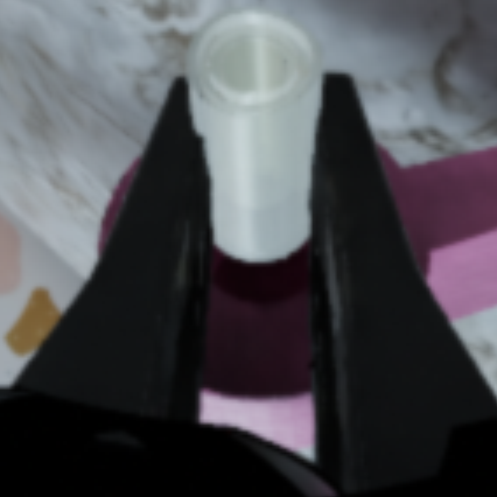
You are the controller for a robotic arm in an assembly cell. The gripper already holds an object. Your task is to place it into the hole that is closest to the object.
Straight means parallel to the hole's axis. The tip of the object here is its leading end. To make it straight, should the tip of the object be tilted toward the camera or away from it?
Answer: The tip should be tilted 5° away from the camera.
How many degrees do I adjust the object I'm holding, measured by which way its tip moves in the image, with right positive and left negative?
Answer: 2°
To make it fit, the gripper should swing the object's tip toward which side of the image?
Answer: Right
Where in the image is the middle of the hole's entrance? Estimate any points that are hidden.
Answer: [263, 242]
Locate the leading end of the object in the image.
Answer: [259, 213]
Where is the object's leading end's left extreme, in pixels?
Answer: [204, 217]
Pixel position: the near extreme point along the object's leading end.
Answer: [264, 262]
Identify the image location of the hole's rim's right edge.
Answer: [329, 235]
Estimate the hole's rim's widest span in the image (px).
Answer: 132
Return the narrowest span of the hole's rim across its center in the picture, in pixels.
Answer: 117
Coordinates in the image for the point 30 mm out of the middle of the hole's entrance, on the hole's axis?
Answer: [254, 150]
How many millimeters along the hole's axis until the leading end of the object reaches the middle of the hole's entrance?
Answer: 7.2 mm
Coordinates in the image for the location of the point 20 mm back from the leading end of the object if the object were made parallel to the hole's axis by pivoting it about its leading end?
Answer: [252, 149]
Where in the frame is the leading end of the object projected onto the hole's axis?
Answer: [261, 223]
